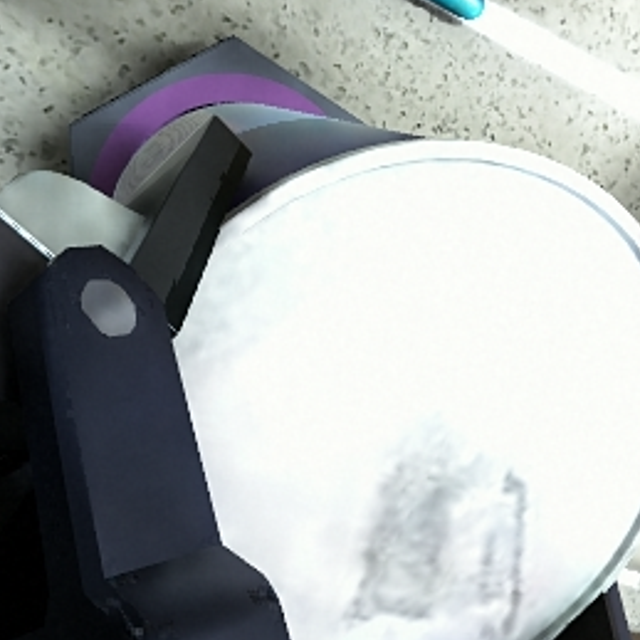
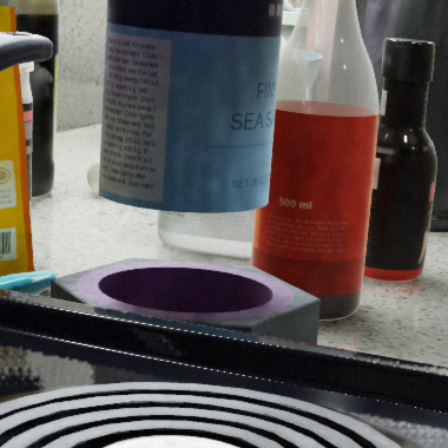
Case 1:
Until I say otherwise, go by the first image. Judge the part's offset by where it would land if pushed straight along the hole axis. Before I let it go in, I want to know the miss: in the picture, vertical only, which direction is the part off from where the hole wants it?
Up
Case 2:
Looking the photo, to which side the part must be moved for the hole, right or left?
Right
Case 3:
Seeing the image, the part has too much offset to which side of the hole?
The left
